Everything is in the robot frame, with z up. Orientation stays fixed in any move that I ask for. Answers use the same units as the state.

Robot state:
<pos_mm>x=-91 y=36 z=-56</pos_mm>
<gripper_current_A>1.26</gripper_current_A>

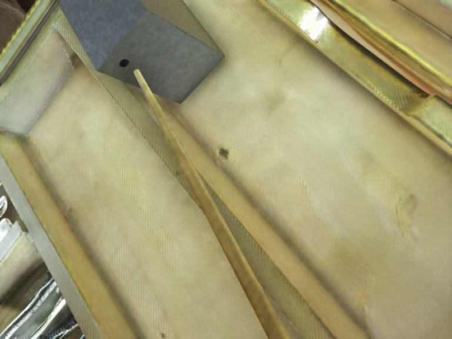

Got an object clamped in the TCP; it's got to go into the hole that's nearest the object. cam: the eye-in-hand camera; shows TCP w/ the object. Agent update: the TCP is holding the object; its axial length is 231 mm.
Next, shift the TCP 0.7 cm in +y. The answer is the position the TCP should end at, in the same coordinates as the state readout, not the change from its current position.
x=-91 y=43 z=-56
